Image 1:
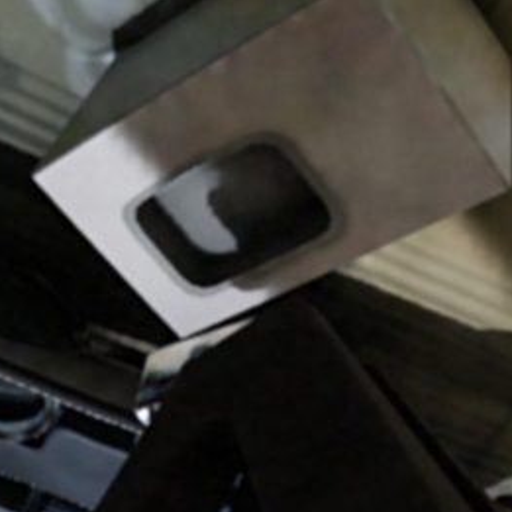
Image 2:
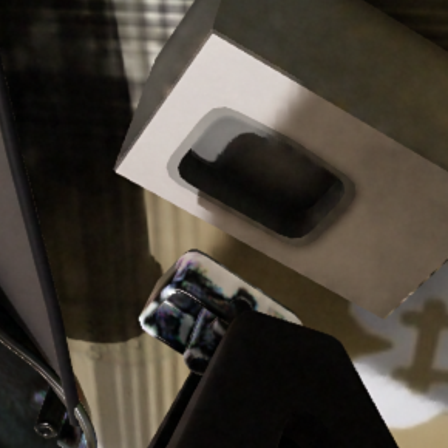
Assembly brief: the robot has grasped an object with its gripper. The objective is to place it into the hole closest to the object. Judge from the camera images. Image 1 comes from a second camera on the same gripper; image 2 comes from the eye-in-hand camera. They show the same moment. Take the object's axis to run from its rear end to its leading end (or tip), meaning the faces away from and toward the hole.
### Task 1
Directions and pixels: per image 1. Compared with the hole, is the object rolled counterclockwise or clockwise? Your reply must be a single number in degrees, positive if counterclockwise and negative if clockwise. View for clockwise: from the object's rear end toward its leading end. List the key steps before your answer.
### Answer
Across its leading end, its midline runs from [205, 328] to [273, 396]
Matched to the hole, that would run from [205, 328] to [273, 396]
So it's rolled about 0°
So: 0

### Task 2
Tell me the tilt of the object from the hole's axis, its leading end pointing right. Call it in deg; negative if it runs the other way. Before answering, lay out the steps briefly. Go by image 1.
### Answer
Leading end at [240, 363]
10 mm back along its center line: [212, 441]
If it were straight, that would be at [217, 436]
The difference has a component of 3.2 px left
At about 10.53 px/mm, that's 3.2 / 10.53 = 0.3 mm
Its rear end leans asin(0.3 / 10) = 2° that way, so its leading end points right
So: 2

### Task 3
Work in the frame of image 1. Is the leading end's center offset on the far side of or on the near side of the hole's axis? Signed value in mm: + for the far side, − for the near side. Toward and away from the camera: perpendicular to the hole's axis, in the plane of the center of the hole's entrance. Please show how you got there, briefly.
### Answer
Image 1: leading end at [240, 363], hole at [228, 217]
Image 2: leading end at [230, 303], hole at [262, 178]
Let g be the gap along the axis, d the offset away from image 1's camera, and s the offset to the right in image 1
s ≈ 6.4 mm
In image 1 it looks 13.4 mm out along the axis: 0.63 g + 0.78 d - 0.04 s = 13.4
In image 2 it looks -0.9 mm across the axis (right is positive): -0.97 d + 0.24 s = -0.9
Solving: g = 18.6 mm, d = 2.5 mm
So: 2.5

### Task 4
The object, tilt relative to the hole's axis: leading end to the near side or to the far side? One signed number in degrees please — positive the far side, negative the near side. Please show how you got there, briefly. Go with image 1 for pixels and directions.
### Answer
If it were straight, the object would be seen about 47° from end-on
It's seen about 53° from end-on
Its rear end leans 53 - 47 = 6° to the far side, so its leading end points to the near side
So: -6
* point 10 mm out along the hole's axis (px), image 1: [206, 272]
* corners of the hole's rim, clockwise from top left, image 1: [120, 209], [265, 128], [343, 226], [197, 295]
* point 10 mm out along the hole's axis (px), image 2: [252, 224]
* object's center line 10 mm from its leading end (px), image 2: [209, 358]
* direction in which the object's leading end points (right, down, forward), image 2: [0.28, -0.56, 0.78]
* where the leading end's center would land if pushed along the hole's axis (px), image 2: [248, 213]
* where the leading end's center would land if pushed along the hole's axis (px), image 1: [275, 252]
